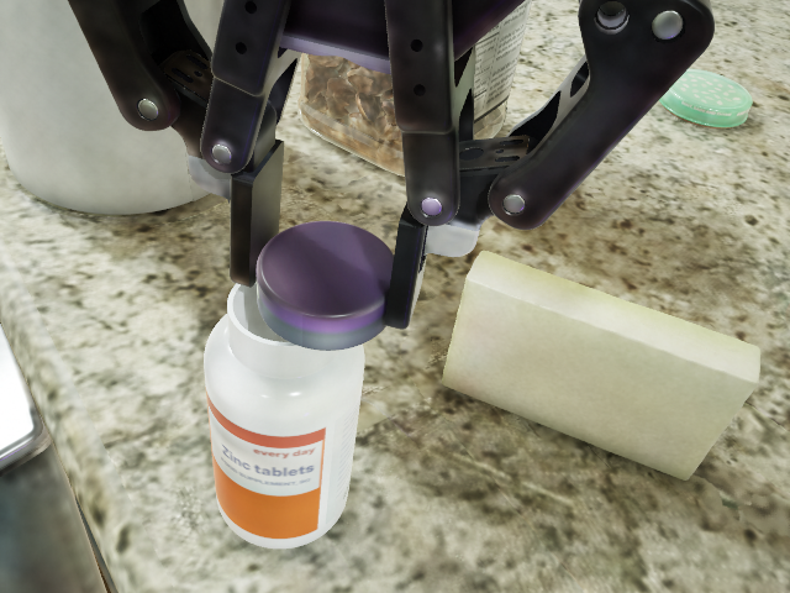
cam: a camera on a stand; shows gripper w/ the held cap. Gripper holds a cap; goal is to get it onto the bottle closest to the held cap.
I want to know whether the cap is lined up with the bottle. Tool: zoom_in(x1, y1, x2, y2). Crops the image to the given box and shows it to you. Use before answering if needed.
zoom_in(150, 170, 470, 490)
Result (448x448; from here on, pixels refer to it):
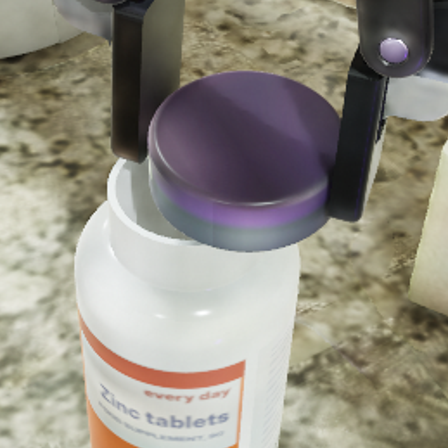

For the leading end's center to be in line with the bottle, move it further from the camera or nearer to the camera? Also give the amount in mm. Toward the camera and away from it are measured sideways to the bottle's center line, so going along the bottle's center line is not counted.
2.4 mm further

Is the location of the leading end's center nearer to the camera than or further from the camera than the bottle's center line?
nearer

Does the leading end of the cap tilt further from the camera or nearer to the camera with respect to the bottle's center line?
further

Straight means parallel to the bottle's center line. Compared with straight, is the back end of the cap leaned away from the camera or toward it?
Toward the camera
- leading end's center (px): (247, 180)
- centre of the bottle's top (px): (190, 186)
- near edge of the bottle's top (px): (186, 246)
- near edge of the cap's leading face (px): (245, 254)
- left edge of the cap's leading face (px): (149, 176)
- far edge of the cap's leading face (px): (248, 115)
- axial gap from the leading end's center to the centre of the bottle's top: 4.7 mm
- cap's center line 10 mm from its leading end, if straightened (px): (249, 143)
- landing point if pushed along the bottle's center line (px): (245, 196)
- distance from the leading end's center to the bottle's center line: 11.8 mm
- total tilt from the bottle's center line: 3 deg
